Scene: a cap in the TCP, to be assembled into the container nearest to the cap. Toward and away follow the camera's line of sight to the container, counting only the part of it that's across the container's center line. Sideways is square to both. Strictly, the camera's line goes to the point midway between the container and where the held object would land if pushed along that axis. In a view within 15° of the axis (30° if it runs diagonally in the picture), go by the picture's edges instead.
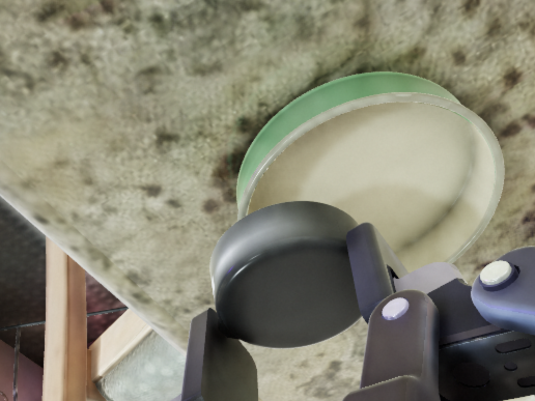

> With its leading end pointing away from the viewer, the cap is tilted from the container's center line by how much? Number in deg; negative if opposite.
-1

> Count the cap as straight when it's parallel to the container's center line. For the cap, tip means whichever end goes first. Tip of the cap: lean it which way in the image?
Left

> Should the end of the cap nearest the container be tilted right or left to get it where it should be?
left

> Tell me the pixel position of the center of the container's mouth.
(372, 213)

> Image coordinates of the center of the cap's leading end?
(287, 258)

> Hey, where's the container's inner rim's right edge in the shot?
(498, 166)

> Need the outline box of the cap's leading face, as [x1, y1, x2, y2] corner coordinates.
[209, 199, 365, 310]

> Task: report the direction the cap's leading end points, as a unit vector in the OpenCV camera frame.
[-0.13, -0.67, 0.73]

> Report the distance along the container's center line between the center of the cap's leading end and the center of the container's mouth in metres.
0.012 m

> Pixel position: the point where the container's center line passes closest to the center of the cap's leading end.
(387, 245)

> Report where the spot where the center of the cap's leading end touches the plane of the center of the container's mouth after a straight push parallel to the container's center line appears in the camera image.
(277, 226)

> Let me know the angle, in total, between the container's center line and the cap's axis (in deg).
2
